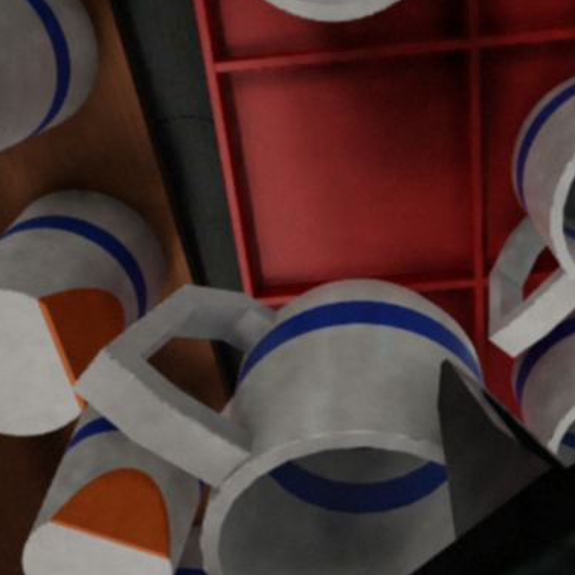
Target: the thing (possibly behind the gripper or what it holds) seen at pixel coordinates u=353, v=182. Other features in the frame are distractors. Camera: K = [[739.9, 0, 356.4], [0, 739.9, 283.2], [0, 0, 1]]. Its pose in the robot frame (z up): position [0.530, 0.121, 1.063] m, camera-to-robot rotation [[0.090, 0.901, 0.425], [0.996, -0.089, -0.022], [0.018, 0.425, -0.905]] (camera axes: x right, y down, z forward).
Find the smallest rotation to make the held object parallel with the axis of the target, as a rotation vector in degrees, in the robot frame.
[-2, -3, 0]
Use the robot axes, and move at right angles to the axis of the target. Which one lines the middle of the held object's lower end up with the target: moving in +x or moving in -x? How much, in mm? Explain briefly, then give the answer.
Move right ≈ 0.3 mm, along [0.05, 1.00, 0.00]
Move away from the camera ≈ -23.9 mm, along [1.00, -0.05, 0.00]
x: 0.3 × 0.05 + -23.9 × 1.0 = -23.9 mm
So: -x, 23.9 mm
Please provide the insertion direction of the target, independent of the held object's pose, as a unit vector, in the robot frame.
[0.00, 0.00, -1.00]
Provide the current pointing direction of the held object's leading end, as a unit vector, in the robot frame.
[-0.06, 0.03, -1.00]
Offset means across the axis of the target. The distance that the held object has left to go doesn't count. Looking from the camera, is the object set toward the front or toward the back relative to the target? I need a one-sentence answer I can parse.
It is set toward the back.
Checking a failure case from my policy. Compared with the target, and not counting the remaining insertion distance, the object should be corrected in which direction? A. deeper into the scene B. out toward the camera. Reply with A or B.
B
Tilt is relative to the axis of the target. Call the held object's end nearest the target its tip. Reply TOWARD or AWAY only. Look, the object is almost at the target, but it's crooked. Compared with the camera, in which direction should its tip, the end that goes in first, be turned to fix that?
AWAY
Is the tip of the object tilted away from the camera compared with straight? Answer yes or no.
no
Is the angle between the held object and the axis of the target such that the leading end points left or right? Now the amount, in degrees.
Right, 1°
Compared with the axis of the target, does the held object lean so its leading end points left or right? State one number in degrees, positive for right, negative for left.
+1
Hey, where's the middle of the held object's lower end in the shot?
(360, 365)
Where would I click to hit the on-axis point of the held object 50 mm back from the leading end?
(360, 521)
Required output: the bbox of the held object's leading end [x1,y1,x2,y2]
[259, 276, 461, 442]
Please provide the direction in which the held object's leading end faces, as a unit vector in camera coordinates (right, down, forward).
[0.00, -0.48, 0.88]
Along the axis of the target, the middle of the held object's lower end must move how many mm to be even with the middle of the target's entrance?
71.0 mm
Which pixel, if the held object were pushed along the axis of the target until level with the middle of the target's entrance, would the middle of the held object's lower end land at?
(355, 252)
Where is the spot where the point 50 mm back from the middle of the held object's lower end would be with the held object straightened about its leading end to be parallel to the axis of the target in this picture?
(366, 508)
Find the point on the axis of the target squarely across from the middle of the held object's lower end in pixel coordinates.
(357, 275)
